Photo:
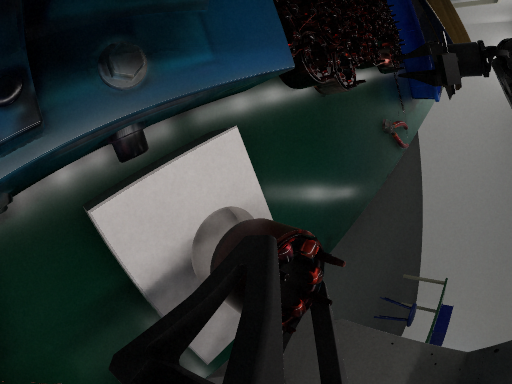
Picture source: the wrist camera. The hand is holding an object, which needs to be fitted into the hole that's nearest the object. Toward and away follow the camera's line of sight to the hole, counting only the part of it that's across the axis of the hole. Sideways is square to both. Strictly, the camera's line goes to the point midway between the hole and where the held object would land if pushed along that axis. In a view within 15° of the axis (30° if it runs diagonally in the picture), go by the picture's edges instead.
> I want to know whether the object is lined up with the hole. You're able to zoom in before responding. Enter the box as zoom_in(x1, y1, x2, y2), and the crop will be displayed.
zoom_in(150, 140, 380, 370)
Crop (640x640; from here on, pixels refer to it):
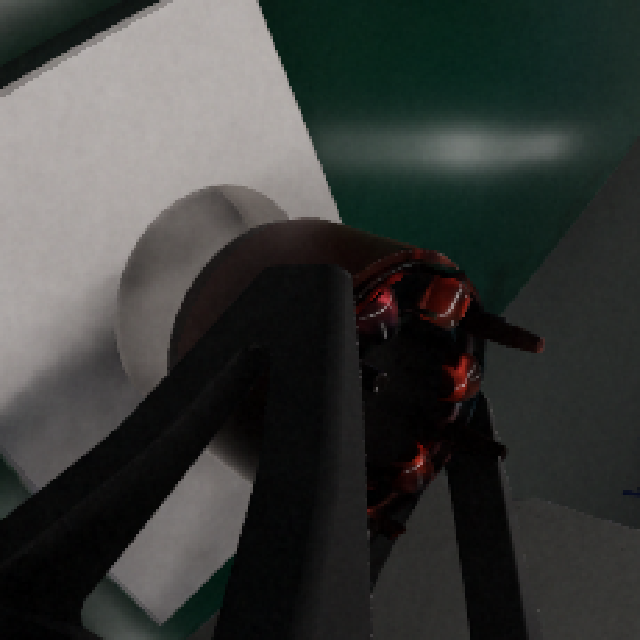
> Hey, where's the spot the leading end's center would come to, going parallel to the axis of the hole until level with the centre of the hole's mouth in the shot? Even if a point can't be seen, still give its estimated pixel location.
(216, 318)
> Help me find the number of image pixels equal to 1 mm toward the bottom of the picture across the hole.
4.8
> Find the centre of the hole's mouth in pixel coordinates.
(221, 305)
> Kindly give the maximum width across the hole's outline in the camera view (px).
240
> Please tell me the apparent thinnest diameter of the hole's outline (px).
186
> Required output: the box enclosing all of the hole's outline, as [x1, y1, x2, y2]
[114, 184, 308, 419]
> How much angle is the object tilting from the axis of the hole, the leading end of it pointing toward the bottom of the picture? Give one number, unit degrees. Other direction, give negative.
-5.1
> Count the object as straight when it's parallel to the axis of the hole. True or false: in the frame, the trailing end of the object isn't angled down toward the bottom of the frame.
False
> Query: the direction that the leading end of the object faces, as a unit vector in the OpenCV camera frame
[-0.65, -0.13, 0.75]
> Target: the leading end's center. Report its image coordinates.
(272, 338)
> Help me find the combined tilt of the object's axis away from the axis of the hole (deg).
5.1
